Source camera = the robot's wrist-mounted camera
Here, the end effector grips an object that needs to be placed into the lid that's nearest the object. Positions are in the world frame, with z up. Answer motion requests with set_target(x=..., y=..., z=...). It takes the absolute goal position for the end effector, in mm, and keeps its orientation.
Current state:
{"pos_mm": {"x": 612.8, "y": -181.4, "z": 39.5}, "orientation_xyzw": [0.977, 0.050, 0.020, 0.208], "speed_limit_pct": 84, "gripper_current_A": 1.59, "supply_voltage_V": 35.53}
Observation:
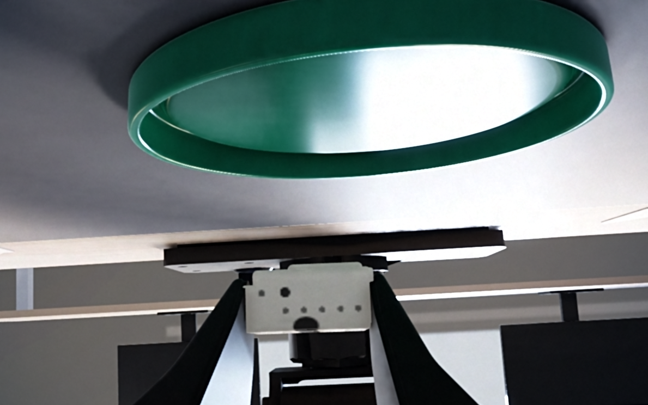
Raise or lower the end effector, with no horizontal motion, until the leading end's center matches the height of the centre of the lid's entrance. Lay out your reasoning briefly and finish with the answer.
Now at {"x": 612.8, "y": -181.4, "z": 39.5}
Move by {"x": 0.0, "y": 0.0, "z": -25.8}
x: 612.8 + 0.0 = 612.8
y: -181.4 + 0.0 = -181.4
z: 39.5 - 25.8 = 13.7
=> set_target(x=612.8, y=-181.4, z=13.7)
